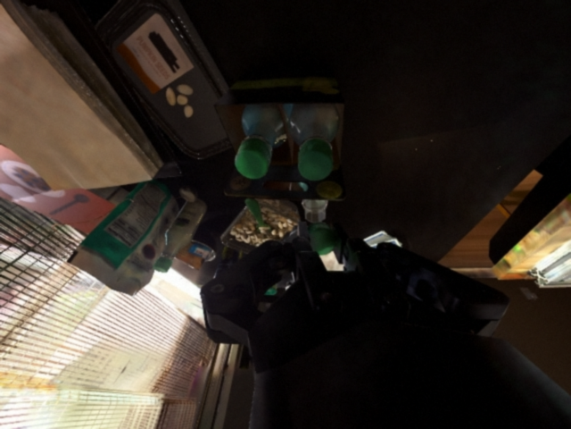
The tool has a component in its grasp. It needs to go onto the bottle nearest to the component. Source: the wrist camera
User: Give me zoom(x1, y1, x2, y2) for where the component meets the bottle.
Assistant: zoom(270, 190, 370, 290)
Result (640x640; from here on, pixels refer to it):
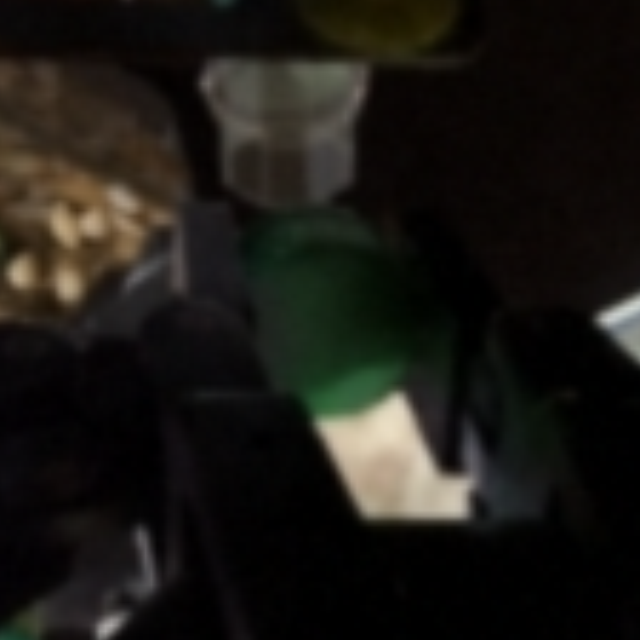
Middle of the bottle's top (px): (287, 166)
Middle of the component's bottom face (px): (305, 283)
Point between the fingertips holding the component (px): (300, 268)
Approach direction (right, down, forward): [0.09, -0.75, 0.65]
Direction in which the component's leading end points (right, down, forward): [0.01, -0.25, 0.97]
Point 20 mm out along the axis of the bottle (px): (290, 276)
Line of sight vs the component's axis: 23°
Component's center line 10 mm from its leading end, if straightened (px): (307, 342)
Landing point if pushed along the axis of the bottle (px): (301, 194)

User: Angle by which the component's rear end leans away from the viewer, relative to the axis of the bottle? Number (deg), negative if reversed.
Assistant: -34

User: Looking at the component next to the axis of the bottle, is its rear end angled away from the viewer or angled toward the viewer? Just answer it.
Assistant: Toward

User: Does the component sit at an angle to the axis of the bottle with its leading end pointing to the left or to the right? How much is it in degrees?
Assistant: 8° left

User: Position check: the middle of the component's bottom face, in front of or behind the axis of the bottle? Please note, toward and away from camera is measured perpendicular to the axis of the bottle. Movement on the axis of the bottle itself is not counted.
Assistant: Behind

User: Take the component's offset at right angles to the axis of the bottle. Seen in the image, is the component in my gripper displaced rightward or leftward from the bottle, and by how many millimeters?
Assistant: Rightward, 2 mm

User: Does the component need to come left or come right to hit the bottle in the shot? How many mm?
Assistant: Left, 2 mm
